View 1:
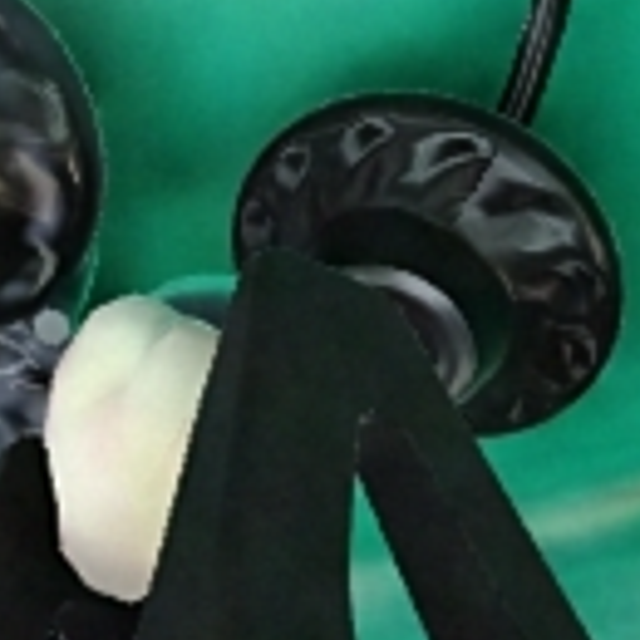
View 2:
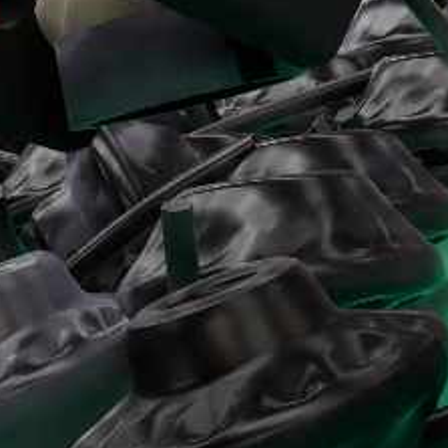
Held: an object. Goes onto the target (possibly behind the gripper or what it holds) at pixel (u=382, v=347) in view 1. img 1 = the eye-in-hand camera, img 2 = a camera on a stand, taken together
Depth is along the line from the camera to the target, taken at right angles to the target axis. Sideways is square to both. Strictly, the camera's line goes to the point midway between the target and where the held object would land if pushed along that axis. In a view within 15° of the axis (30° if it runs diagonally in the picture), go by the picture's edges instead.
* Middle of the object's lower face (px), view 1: x=240, y=403
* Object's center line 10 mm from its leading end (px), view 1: x=186, y=461
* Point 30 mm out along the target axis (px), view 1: x=268, y=560
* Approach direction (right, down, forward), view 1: [0.37, -0.55, 0.75]
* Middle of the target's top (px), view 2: x=209, y=286
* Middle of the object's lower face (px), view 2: x=189, y=102
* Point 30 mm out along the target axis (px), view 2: x=97, y=1
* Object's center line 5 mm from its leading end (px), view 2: x=177, y=54
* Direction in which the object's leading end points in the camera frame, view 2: [0.23, 0.97, -0.06]
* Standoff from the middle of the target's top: 17 mm
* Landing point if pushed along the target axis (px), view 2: x=251, y=260
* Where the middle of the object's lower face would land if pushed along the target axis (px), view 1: x=308, y=292
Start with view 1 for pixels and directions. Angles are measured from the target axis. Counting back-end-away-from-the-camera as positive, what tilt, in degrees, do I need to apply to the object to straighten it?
5 degrees
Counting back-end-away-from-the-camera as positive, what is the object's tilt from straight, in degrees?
-5 degrees
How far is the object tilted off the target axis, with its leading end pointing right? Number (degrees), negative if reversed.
7
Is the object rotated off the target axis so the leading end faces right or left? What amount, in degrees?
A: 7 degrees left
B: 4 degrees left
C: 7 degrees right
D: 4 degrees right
C
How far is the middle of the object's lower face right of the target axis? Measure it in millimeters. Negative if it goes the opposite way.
-9
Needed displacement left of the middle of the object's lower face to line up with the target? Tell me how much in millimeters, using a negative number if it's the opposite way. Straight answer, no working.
-9
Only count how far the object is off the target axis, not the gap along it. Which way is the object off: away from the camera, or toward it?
toward
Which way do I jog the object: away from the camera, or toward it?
away
